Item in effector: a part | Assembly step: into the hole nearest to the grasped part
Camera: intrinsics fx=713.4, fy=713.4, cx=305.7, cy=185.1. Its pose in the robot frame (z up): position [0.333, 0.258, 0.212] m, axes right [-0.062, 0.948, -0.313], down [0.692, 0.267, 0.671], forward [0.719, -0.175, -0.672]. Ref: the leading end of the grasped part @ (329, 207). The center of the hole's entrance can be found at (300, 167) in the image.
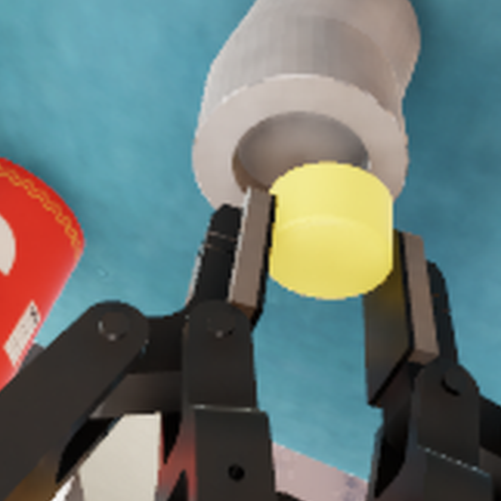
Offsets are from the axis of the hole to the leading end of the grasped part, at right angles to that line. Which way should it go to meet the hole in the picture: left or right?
Left
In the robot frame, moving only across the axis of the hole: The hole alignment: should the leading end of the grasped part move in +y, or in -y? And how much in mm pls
-y, 6.9 mm
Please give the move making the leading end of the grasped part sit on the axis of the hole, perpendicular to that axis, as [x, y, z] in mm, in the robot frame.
[2.5, -6.9, 2.4]
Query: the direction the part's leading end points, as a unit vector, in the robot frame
[-0.01, -0.25, -0.97]
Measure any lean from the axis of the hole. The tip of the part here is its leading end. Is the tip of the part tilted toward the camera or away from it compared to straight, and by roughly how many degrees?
Toward the camera, 5.3°
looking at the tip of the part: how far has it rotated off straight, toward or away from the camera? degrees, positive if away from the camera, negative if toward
-5.3°
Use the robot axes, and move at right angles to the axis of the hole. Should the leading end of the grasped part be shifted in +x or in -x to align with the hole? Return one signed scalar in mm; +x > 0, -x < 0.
2.5
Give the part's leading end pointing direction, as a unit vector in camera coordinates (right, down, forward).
[0.07, -0.72, 0.69]
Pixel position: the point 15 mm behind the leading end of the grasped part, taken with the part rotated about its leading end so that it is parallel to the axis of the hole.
(331, 251)
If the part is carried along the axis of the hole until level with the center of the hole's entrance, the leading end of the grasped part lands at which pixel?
(328, 162)
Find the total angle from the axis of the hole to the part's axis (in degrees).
6.3 degrees
